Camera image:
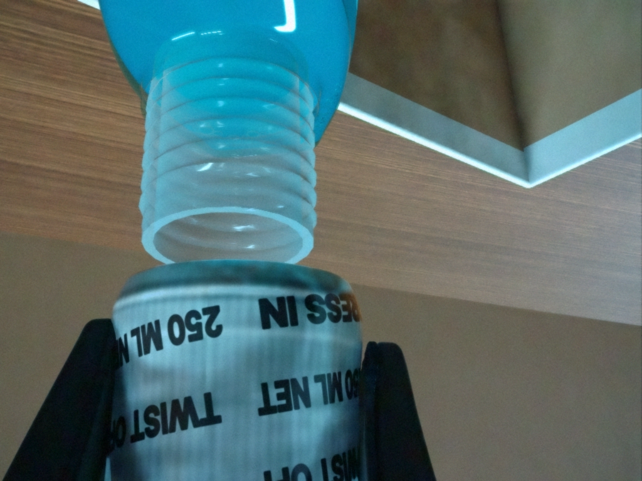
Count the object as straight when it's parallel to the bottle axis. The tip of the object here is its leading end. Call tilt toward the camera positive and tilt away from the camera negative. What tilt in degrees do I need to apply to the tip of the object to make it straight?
-8°

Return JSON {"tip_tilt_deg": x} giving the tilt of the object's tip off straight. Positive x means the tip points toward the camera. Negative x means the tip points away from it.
{"tip_tilt_deg": 8}

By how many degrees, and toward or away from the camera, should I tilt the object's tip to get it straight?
8 degrees, away from the camera.

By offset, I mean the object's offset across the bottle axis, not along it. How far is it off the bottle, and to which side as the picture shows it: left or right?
1.6 mm to the right
